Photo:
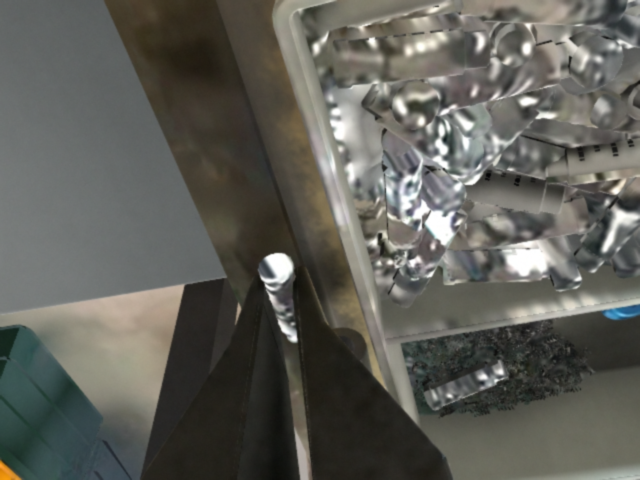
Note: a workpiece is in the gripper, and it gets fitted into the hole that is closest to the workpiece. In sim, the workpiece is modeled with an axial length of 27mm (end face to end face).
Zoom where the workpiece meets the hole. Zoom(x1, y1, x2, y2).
zoom(220, 210, 410, 400)
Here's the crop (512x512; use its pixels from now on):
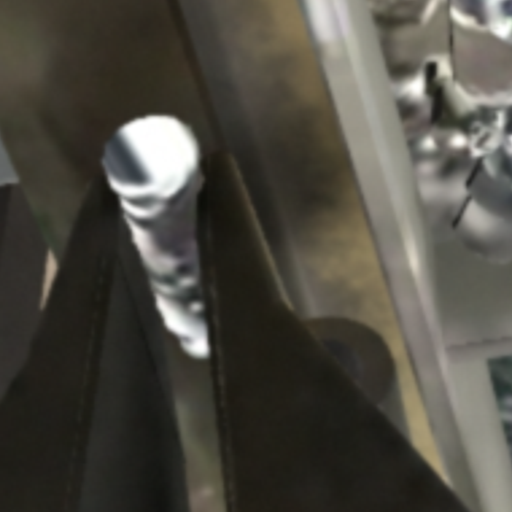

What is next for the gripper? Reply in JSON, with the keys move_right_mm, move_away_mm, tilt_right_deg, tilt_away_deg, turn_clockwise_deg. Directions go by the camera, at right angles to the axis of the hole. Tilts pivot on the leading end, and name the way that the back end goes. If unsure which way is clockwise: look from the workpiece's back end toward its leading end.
{"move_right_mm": 9.6, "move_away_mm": -4.8, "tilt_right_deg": 1, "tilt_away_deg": 0, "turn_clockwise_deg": 0}
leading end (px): [211, 336]
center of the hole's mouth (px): [320, 373]
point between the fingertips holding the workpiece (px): [198, 274]
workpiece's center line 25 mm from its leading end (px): [152, 162]
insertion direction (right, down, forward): [0.18, 0.74, 0.64]
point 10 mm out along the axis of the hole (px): [304, 308]
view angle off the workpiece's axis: 42°
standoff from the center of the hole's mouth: 4.6 mm
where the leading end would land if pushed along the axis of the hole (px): [220, 364]
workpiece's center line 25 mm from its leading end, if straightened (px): [155, 160]
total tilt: 1°
